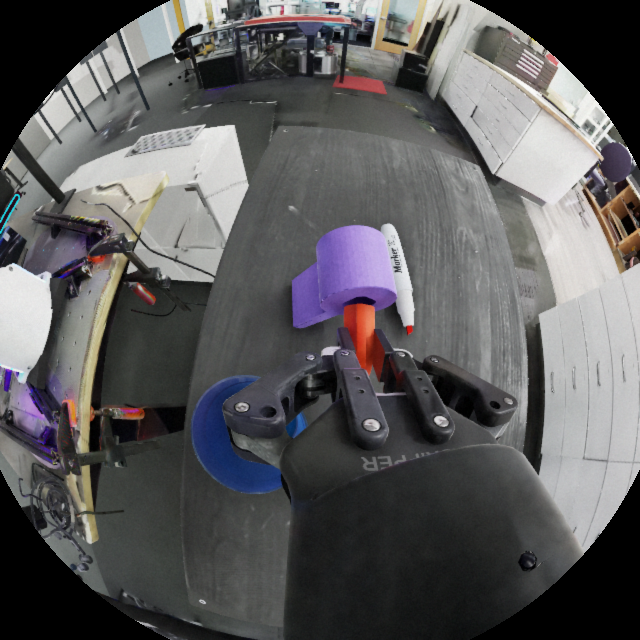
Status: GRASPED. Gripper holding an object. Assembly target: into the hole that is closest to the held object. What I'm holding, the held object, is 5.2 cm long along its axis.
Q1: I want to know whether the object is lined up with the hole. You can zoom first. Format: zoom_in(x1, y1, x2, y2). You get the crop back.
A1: zoom_in(310, 280, 410, 380)
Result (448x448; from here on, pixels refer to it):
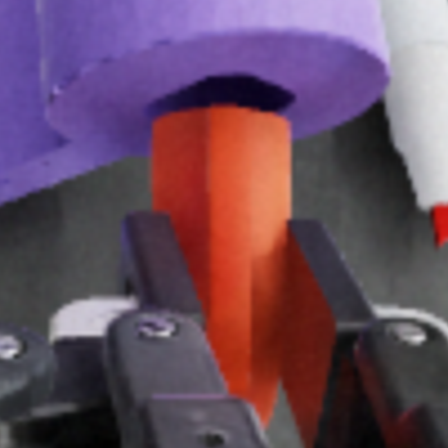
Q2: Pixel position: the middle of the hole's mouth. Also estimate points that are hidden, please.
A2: [219, 103]
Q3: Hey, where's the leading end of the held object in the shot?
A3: [220, 122]
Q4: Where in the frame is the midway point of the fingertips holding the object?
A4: [219, 270]
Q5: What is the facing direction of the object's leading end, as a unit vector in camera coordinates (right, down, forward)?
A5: [0.04, -0.96, 0.26]
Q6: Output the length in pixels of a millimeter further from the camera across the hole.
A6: 2.1
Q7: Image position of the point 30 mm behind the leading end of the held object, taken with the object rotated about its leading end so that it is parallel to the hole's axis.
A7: [241, 302]
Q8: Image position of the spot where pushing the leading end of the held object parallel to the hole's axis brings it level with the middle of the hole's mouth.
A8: [219, 113]
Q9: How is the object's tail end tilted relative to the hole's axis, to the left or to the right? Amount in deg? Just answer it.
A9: left, 5.9°
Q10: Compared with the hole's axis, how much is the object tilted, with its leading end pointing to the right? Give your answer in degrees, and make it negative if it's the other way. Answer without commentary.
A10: 5.9
